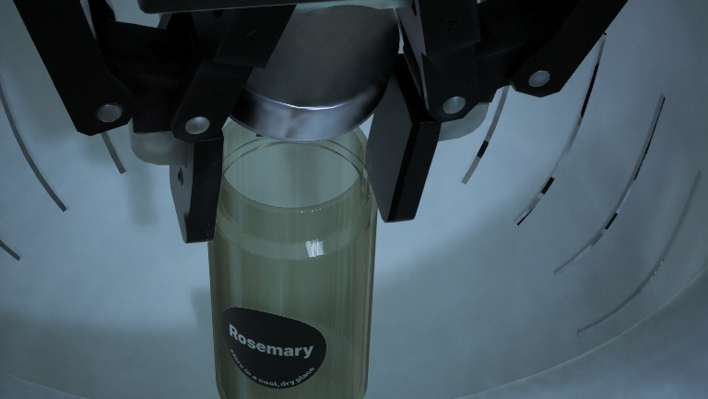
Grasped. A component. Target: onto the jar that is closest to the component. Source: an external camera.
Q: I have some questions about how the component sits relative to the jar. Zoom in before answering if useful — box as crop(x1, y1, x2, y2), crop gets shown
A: crop(90, 0, 470, 380)
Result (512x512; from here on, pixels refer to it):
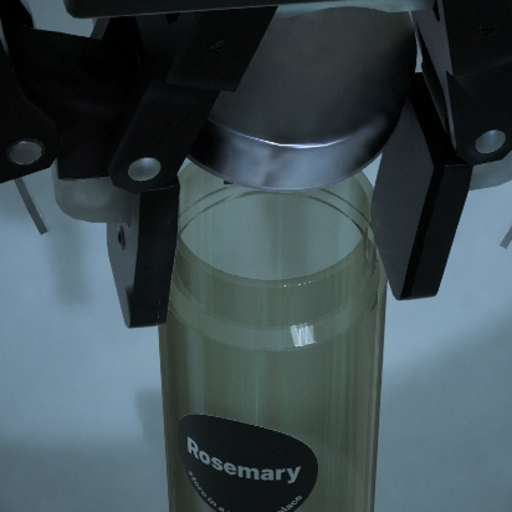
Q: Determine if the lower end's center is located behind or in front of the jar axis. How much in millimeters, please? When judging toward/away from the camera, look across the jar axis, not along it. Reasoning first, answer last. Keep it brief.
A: Lower end at [273, 80], jar at [271, 208]
Gap along the axis ≈ 30.5 mm
Pushed straight on, it lands at [273, 210]
Its miss has a component of 1.9 px toward the viewer
Scale that way ≈ 3.92 px/mm
Offset = 1.9 / 3.92 = 0.5 mm
Final answer: 0.5 mm in front
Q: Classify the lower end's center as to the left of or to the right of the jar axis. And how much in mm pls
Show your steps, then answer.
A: Lower end at [273, 80], jar at [271, 208]
Gap along the axis ≈ 30.5 mm
Pushed straight on, it lands at [273, 210]
Its miss has a component of 1.7 px to the right
Scale that way ≈ 5.59 px/mm
Offset = 1.7 / 5.59 = 0.3 mm
Final answer: 0.3 mm right
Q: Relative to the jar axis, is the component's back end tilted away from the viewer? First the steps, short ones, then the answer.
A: Lower end at [273, 80]
10 mm back along its center line: [282, 45]
If it were straight, that would be at [273, 33]
The difference has a component of 9.7 px toward the viewer
At about 3.92 px/mm, that's 9.7 / 3.92 = 2.5 mm
Its back end leans asin(2.5 / 10) = 14° that way, so its lower end points away from the viewer
Final answer: no
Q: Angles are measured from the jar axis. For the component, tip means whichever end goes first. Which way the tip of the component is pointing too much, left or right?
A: It points too much to the left.
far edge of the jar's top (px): [271, 134]
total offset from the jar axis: 0.6 mm
